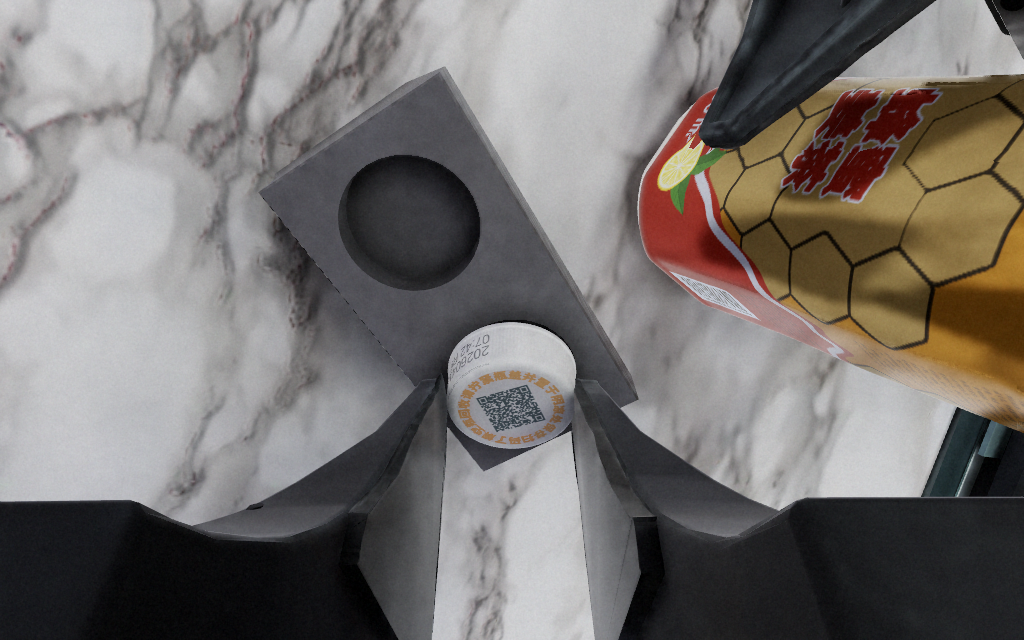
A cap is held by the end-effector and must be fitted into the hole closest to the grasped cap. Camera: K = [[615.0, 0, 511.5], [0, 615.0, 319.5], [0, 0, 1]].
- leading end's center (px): (512, 370)
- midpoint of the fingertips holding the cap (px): (511, 372)

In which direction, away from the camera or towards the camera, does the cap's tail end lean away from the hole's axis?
away

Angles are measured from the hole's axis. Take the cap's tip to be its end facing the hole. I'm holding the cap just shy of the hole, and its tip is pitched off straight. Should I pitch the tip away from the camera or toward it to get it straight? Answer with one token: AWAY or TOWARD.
AWAY
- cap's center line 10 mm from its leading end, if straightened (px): (512, 394)

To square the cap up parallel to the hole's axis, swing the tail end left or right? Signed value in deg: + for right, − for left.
1
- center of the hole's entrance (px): (514, 374)
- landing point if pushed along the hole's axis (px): (512, 360)
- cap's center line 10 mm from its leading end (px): (511, 400)

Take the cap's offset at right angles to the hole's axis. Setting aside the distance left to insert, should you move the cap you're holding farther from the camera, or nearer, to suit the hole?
Farther

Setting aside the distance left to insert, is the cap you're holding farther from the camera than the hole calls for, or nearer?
Nearer
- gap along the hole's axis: 4 mm
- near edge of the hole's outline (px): (514, 319)
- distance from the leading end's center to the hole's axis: 4 mm
